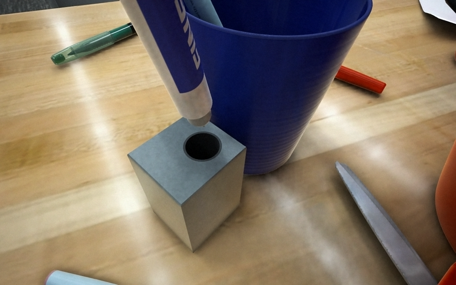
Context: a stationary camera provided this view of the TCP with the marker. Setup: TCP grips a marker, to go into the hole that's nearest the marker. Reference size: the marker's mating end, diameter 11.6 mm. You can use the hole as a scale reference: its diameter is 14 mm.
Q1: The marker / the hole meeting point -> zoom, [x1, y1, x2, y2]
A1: [110, 0, 320, 210]
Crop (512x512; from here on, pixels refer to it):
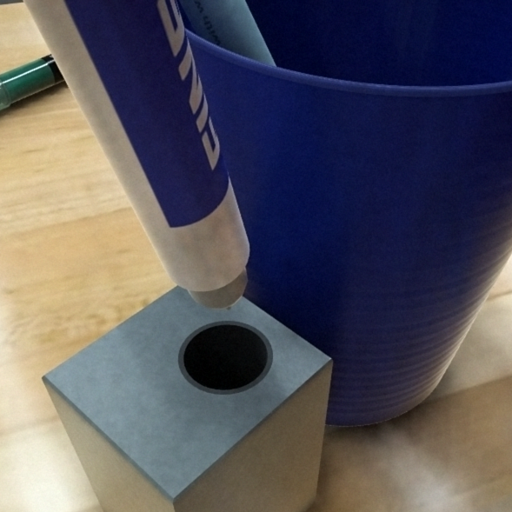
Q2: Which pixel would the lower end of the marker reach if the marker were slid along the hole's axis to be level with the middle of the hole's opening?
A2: (231, 353)
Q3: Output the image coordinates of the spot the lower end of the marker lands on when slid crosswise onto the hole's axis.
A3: (221, 310)
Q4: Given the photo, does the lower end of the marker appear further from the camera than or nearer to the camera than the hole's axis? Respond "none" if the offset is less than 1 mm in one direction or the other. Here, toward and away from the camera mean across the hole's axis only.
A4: none
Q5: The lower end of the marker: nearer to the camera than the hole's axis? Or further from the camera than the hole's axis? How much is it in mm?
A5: 0.4 mm further
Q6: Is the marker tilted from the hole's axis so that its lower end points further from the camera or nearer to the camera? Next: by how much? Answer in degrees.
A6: 13° further
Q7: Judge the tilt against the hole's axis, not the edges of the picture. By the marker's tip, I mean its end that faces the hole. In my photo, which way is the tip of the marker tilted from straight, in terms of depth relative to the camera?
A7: Away from the camera
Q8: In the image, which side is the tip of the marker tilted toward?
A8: Right
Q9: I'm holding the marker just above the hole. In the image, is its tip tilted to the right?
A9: Yes
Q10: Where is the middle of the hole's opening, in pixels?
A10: (225, 355)
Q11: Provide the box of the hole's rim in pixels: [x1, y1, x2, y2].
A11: [183, 324, 267, 390]
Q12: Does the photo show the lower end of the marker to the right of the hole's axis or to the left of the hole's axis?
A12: Right
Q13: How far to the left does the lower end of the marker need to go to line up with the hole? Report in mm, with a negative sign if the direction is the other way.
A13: +1.0
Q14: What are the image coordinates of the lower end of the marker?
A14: (228, 307)
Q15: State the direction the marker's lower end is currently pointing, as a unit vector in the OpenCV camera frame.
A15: [0.11, 0.42, 0.90]
